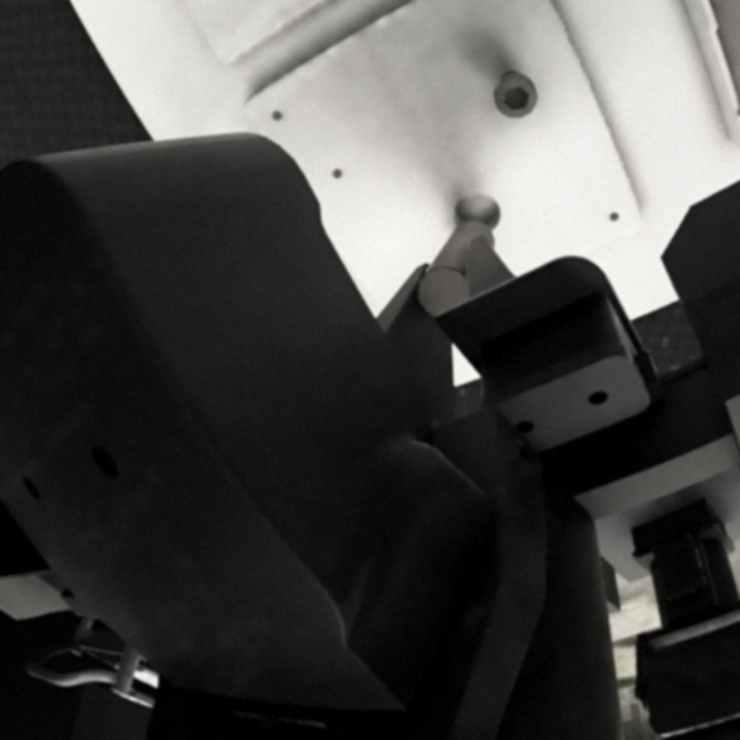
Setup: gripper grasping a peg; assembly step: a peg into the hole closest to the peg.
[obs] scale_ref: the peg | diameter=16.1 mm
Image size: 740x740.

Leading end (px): (473, 241)
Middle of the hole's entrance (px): (477, 214)
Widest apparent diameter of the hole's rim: 47 px
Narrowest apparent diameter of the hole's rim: 42 px
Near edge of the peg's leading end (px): (474, 220)
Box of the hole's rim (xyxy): [453, 193, 500, 235]
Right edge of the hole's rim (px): (500, 214)
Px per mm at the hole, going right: 2.7
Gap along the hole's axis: 6.7 mm
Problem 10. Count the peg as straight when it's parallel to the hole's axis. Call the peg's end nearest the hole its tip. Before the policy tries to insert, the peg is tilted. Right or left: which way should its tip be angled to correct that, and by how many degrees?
Left, 8 degrees
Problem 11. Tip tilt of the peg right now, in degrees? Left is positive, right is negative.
-8°
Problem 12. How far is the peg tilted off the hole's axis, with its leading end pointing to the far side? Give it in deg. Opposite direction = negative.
12
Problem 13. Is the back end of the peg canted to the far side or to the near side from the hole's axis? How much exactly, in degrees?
Near side, 12°
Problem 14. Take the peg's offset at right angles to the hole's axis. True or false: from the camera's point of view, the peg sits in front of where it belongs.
False
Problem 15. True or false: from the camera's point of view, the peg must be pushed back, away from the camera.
False
